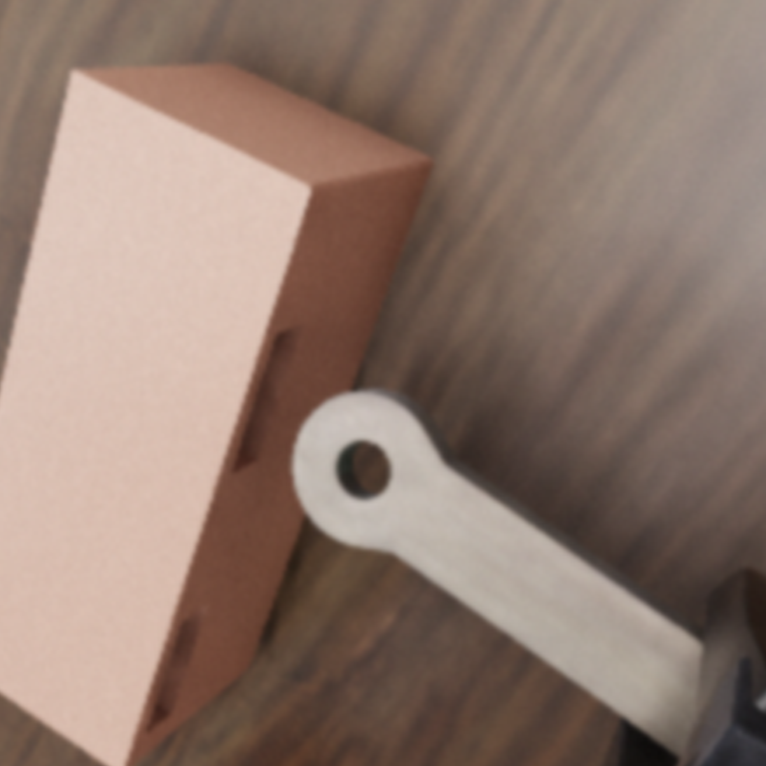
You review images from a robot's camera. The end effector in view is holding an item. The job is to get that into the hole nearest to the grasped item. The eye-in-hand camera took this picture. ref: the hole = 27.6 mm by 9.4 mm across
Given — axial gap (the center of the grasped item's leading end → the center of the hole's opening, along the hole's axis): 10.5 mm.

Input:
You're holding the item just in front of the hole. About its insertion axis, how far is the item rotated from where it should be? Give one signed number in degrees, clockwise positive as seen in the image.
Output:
+11°

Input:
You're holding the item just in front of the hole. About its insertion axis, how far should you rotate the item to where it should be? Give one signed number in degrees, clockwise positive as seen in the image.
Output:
-11°

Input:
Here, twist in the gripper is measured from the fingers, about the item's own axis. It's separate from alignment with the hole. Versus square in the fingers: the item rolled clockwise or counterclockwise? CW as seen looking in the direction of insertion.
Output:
clockwise

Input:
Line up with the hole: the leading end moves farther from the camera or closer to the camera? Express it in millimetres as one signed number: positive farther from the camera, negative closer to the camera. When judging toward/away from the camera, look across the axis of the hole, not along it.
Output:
4

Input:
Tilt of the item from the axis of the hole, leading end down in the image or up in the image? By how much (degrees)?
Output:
up, 6°

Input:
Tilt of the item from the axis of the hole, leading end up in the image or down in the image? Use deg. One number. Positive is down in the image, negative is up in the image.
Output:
-6

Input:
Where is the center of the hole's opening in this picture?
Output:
(266, 399)

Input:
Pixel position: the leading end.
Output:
(310, 425)

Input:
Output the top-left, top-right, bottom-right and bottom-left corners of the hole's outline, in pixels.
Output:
(276, 334), (304, 322), (257, 459), (229, 475)

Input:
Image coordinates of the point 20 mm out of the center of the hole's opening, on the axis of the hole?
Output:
(365, 454)

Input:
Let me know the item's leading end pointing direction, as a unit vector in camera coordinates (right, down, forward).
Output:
[-0.79, -0.54, 0.29]

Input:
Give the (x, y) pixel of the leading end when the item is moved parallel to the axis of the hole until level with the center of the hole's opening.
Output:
(258, 396)
